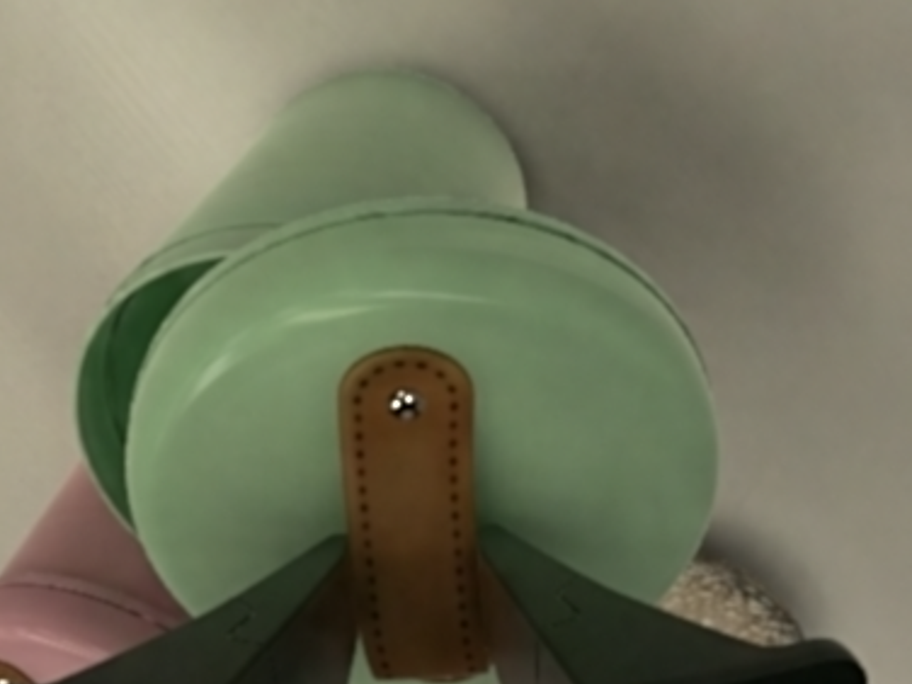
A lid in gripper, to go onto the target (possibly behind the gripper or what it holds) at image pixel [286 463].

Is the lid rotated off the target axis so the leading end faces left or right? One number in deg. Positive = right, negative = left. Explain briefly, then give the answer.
Leading end at (423, 463)
30 mm back along its center line: (429, 576)
If it were straight, that would be at (406, 571)
The difference has a component of 24.2 px right
At about 6.03 px/mm, that's 24.2 / 6.03 = 4.0 mm
Its tail end leans asin(4.0 / 30) = 8° that way, so its leading end points left
Final answer: -8
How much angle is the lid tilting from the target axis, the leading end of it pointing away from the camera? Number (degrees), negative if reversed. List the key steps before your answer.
Leading end at (423, 463)
30 mm back along its center line: (429, 576)
If it were straight, that would be at (406, 571)
The difference has a component of 0.5 px away from the camera
At about 4.12 px/mm, that's 0.5 / 4.12 = 0.1 mm
Its tail end leans asin(0.1 / 30) = 0° that way
Final answer: 0
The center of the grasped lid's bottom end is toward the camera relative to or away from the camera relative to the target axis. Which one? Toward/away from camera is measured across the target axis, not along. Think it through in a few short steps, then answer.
Leading end at (423, 463), target at (286, 463)
Gap along the axis ≈ 13.8 mm
Pushed straight on, it lands at (429, 422)
Its miss has a component of 77.0 px toward the camera
Scale that way ≈ 3.63 px/mm
Offset = 77.0 / 3.63 = 21.2 mm
Final answer: toward
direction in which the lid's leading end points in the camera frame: [-0.03, -0.33, 0.94]
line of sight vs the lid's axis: 40°
